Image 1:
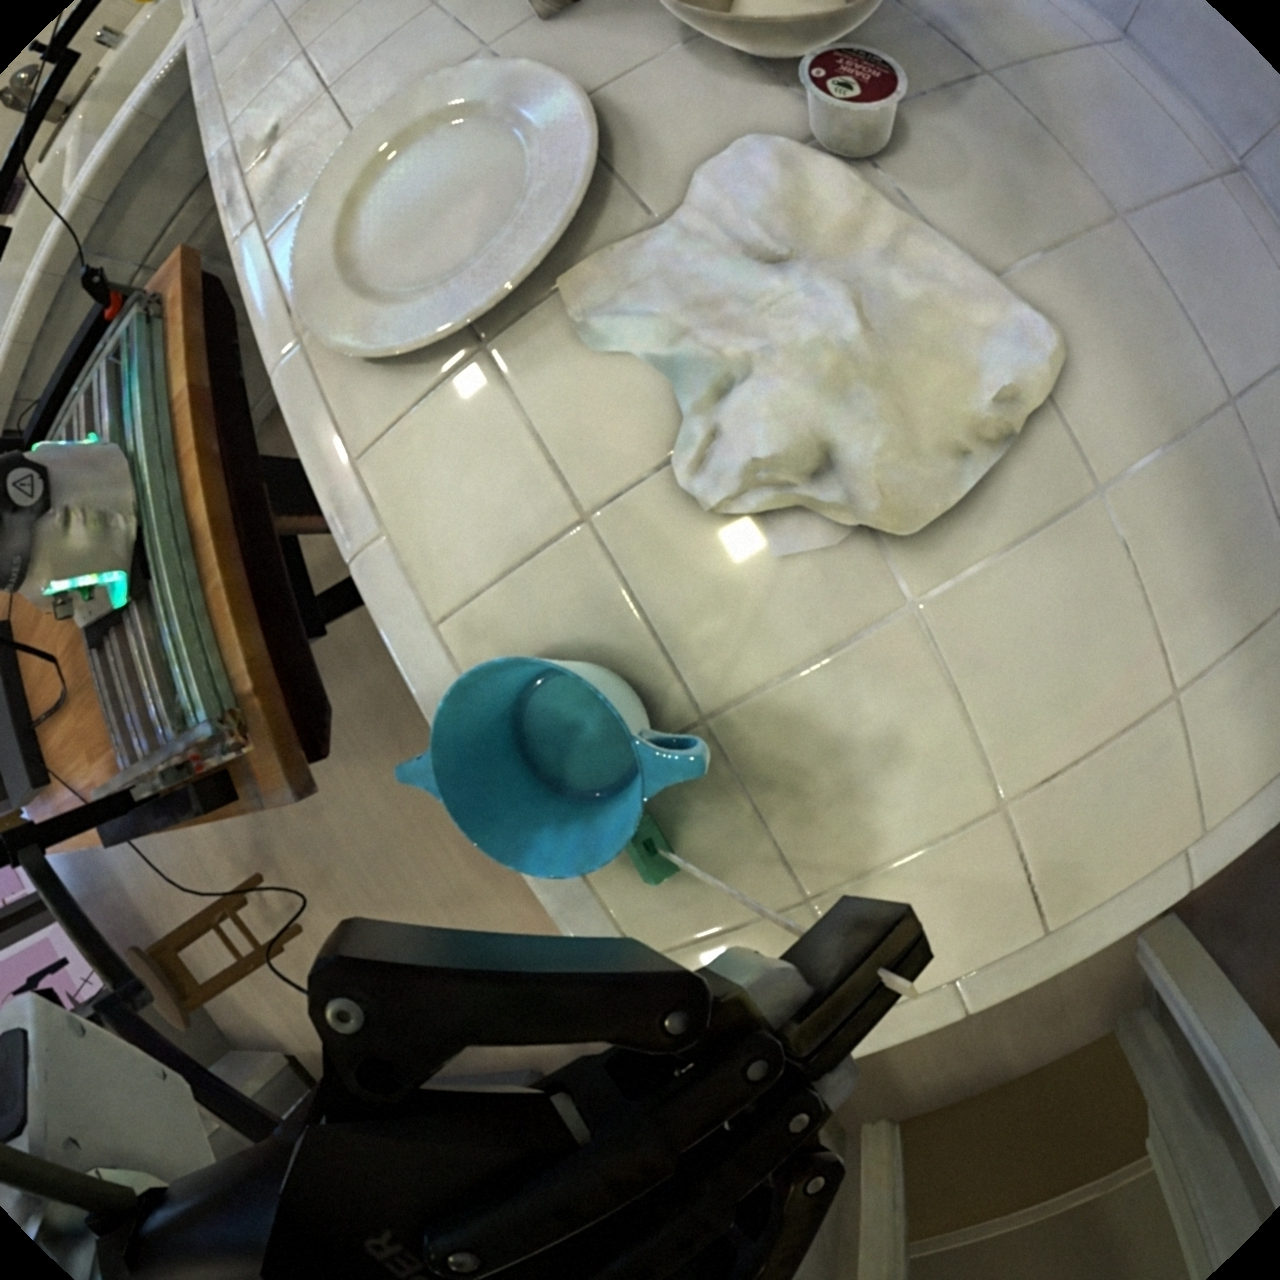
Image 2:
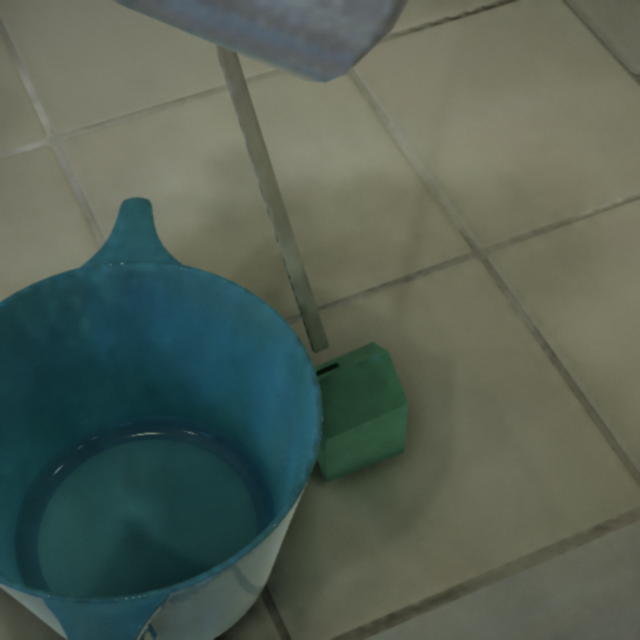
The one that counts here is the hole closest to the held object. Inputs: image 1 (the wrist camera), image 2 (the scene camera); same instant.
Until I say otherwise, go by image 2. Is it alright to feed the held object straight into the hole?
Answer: No. Swing the held object's back end 4 deg to the left and 7 deg away from the viewer, pivoting on its leading end. Twist it 7 deg clockwise, as seen from its back end. Then push it straight in.
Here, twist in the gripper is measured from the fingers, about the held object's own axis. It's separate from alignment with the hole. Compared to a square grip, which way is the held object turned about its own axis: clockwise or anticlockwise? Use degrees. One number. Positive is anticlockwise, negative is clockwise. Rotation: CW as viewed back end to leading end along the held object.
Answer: +2
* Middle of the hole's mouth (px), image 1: (650, 847)
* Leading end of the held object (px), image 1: (658, 849)
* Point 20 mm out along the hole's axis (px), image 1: (666, 849)
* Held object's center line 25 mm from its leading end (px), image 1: (673, 858)
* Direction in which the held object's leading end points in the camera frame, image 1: [-0.23, 0.18, 0.96]
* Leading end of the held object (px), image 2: (321, 349)
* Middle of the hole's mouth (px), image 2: (324, 370)
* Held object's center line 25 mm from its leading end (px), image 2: (296, 267)
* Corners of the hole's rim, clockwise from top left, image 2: (308, 374), (337, 362), (341, 365), (312, 378)
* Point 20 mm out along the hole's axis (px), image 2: (299, 304)
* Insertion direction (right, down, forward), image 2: [0.35, 0.91, 0.22]
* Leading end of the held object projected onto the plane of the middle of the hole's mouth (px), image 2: (328, 367)
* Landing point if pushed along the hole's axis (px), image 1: (653, 848)
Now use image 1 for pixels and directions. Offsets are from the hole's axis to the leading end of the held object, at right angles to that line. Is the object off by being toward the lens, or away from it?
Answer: Away from the lens, 1.7 mm.
